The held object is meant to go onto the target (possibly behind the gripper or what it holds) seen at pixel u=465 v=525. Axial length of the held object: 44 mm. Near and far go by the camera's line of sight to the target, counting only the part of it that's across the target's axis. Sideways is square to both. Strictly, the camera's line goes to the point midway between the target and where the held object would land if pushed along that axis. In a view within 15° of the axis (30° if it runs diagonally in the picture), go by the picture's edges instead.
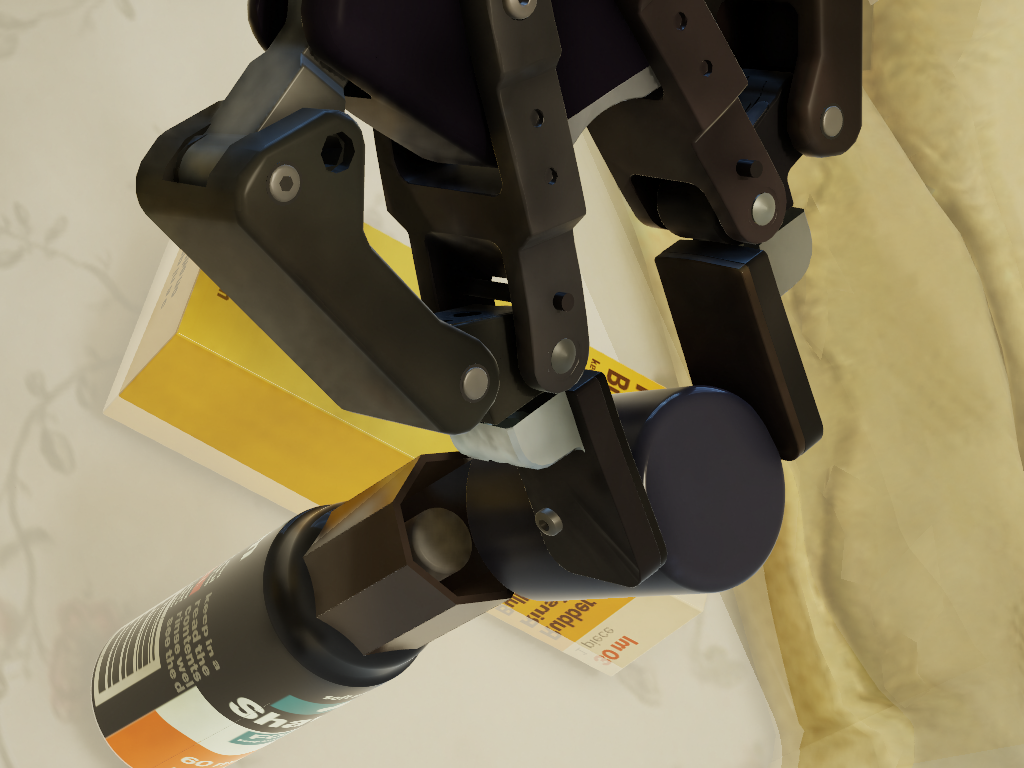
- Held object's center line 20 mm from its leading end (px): (619, 495)
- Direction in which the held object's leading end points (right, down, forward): [-0.63, 0.08, 0.77]
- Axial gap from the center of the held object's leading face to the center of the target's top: 5 mm
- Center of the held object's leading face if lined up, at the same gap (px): (480, 517)
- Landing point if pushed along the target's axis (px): (528, 509)
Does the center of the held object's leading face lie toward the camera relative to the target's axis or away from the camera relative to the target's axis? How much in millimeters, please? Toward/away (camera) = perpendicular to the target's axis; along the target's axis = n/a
Away, 13 mm
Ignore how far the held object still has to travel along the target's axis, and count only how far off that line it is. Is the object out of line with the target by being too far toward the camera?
No
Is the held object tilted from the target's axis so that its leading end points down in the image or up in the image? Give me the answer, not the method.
Up
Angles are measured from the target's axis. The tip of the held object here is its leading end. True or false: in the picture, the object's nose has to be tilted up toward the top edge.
False
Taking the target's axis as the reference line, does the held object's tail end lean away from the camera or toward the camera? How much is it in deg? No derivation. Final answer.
Away, 0.6°
